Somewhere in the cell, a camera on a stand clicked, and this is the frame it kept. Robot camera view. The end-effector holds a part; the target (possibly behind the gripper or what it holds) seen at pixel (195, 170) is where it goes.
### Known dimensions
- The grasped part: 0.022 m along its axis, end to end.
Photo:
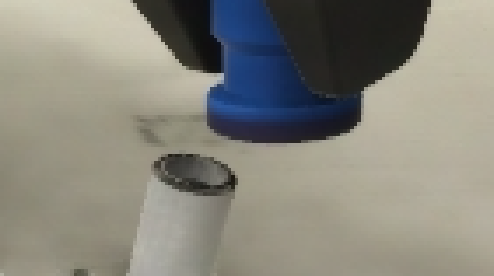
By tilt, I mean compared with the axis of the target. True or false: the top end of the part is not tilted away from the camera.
False
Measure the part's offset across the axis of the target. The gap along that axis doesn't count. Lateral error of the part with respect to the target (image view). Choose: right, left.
Right
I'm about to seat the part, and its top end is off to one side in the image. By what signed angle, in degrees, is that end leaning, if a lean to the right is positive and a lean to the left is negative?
-13°
